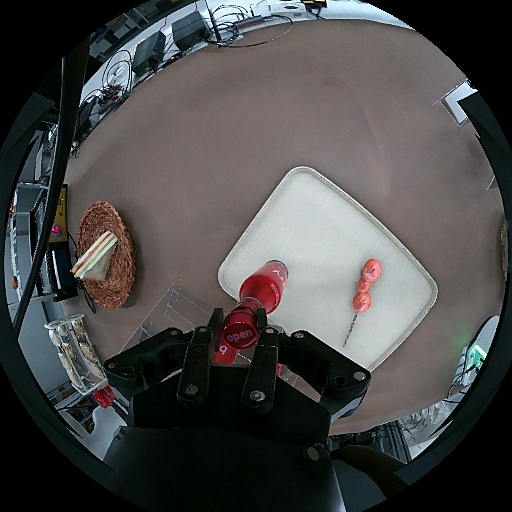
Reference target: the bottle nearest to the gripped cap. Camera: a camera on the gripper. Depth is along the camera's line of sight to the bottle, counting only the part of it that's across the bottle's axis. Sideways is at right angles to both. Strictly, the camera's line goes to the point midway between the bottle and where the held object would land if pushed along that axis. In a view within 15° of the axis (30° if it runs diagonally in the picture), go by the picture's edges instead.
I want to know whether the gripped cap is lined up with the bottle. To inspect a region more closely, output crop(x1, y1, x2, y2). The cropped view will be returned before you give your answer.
crop(200, 280, 300, 380)
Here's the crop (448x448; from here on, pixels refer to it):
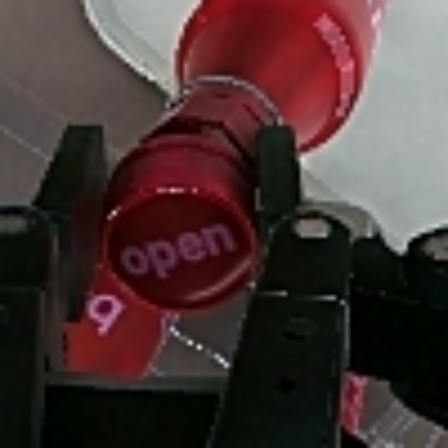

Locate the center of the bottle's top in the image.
(195, 171)

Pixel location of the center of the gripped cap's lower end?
(183, 203)

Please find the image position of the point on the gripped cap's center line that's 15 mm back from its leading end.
(179, 246)

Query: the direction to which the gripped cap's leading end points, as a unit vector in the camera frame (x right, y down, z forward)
[-0.02, -0.16, 0.99]

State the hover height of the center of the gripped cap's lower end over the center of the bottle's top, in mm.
4.3 mm

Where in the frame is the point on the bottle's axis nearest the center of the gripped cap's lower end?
(188, 181)

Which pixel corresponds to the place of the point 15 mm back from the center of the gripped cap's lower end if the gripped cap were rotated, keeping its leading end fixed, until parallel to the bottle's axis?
(156, 241)

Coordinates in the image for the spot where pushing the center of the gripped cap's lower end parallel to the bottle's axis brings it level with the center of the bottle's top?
(190, 194)

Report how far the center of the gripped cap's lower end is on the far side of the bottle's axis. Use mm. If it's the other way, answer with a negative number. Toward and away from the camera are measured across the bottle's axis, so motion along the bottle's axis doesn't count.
4.7

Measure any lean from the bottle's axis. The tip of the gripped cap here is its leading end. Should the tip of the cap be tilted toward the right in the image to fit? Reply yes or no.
yes
